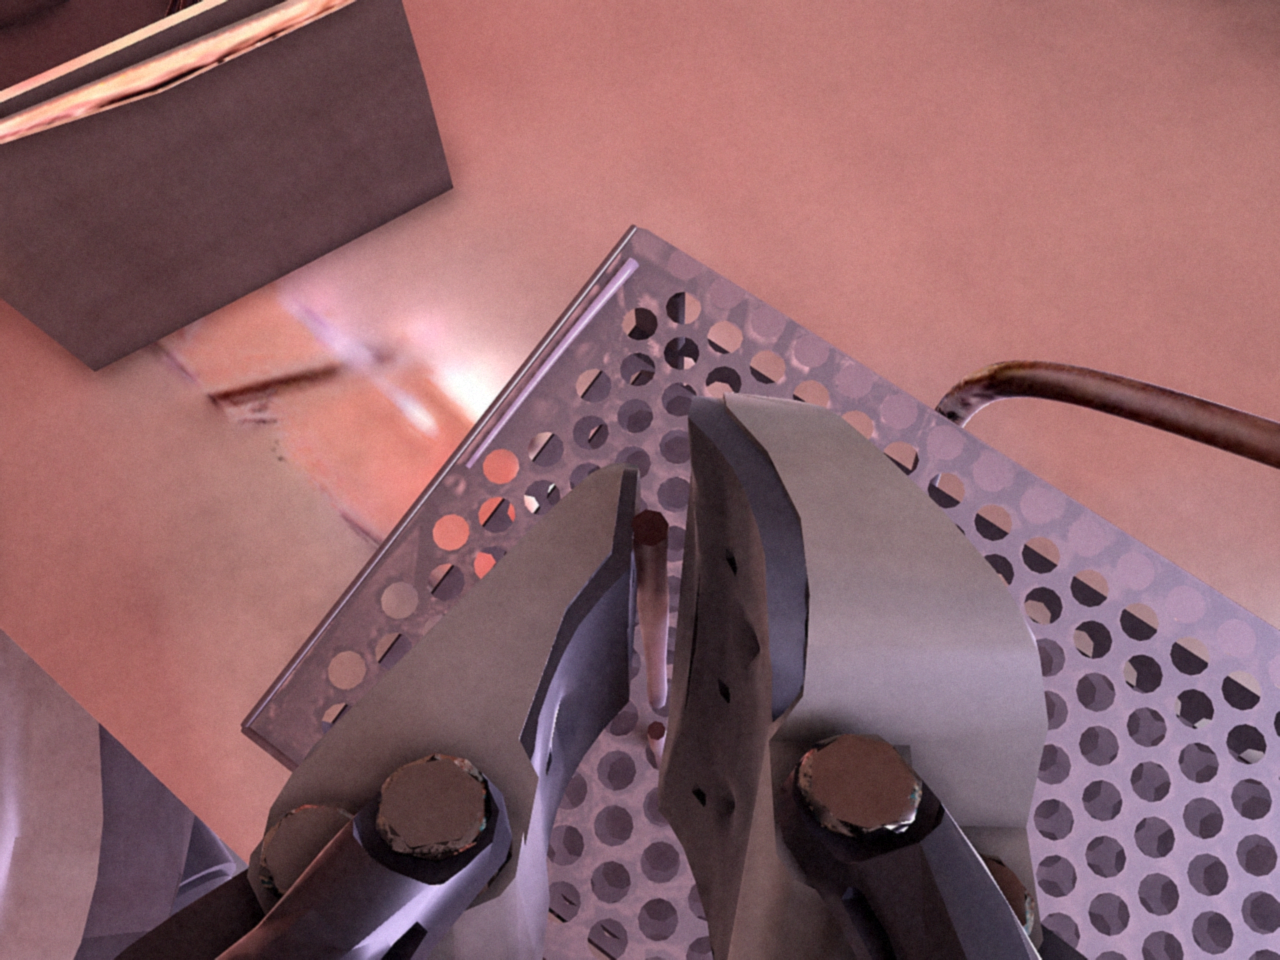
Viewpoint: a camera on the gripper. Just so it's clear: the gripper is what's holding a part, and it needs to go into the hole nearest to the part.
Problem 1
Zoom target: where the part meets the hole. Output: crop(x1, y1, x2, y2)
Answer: crop(610, 660, 720, 770)
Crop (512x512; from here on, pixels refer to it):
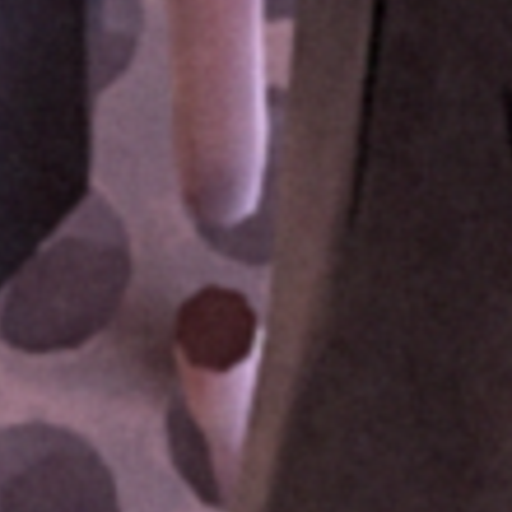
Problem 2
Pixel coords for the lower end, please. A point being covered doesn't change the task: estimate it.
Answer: [221, 186]
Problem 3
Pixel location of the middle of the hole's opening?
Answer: [266, 177]
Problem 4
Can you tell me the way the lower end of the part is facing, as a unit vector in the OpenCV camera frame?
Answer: [0.02, 0.31, 0.95]
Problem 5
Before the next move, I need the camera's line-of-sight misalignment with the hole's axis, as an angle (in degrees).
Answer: 4.8
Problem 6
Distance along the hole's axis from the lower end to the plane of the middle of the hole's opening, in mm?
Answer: Hard to tell when looking along the axis: about 2 to 28 mm. A look from the side would help.
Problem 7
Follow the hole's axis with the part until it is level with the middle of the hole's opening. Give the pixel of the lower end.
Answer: [229, 231]
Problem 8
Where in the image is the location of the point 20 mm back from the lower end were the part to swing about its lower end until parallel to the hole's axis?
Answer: [213, 141]
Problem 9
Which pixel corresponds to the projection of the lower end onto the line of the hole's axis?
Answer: [262, 126]
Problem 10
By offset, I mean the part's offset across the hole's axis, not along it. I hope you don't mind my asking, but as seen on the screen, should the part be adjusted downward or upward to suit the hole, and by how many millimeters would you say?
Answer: Upward, 2.4 mm
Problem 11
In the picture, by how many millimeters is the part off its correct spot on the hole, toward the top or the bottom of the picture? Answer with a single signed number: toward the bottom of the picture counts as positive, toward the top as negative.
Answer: +2.4 mm
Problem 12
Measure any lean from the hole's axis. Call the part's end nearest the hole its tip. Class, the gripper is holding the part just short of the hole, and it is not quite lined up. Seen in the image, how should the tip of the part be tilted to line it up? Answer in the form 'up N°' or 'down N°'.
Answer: up 3.0°
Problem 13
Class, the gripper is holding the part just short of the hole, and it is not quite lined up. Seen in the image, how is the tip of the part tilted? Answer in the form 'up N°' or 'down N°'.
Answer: down 3.0°
